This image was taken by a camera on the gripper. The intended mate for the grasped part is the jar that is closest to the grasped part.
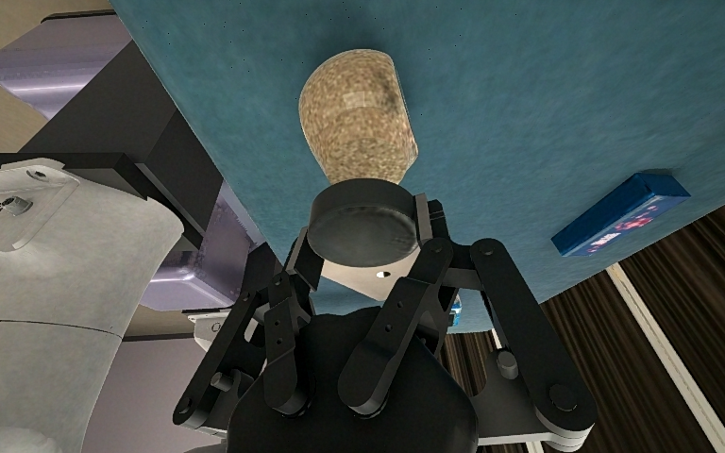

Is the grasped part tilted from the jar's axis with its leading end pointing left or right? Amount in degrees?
1.8° right
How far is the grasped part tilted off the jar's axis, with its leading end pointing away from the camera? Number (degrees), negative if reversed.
2.4
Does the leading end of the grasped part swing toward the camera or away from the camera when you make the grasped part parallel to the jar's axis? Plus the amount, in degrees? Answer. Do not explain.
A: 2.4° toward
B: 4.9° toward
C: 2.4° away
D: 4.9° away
A
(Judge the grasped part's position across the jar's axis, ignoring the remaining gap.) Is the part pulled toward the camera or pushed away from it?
pushed
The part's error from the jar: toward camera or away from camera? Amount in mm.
Away from camera, 4.5 mm.
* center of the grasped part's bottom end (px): [364, 216]
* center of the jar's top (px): [365, 171]
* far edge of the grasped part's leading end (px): [366, 244]
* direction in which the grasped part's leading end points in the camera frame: [-0.01, -0.81, 0.58]
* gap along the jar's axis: 34.0 mm
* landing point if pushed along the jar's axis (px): [362, 176]
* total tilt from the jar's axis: 3.0°
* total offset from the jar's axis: 5.4 mm
